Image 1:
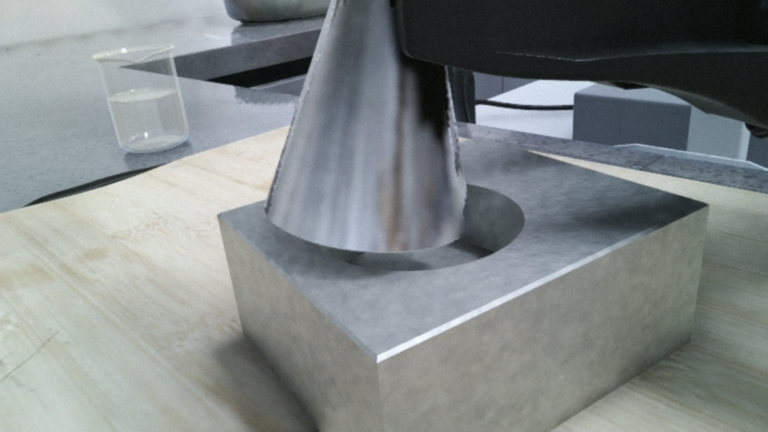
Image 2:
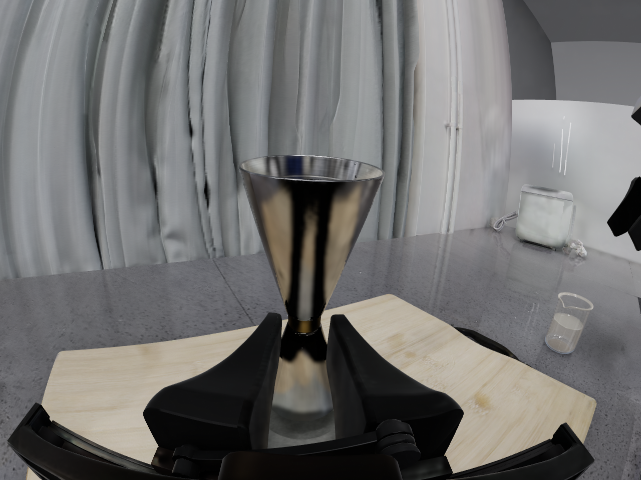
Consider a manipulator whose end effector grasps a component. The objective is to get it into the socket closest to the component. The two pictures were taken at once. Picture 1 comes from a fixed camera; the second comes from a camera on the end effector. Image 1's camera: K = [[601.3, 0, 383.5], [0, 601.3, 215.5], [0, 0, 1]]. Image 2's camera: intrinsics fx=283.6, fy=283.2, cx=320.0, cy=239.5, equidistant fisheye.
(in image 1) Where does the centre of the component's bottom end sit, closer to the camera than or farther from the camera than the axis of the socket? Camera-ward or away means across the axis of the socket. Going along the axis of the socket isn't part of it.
closer

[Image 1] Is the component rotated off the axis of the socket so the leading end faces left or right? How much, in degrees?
left, 10 degrees

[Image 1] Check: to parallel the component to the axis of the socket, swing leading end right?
yes
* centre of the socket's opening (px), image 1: [417, 219]
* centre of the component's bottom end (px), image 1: [368, 210]
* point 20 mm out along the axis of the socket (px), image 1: [410, 125]
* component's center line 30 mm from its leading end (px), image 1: [380, 58]
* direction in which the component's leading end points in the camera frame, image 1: [-0.08, 0.93, 0.35]
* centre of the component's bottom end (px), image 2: [301, 388]
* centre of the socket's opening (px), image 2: [300, 406]
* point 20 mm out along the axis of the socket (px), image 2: [301, 379]
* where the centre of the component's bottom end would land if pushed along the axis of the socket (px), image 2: [301, 393]
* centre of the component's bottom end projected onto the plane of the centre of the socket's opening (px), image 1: [370, 227]

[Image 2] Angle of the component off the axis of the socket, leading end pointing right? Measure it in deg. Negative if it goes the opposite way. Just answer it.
0
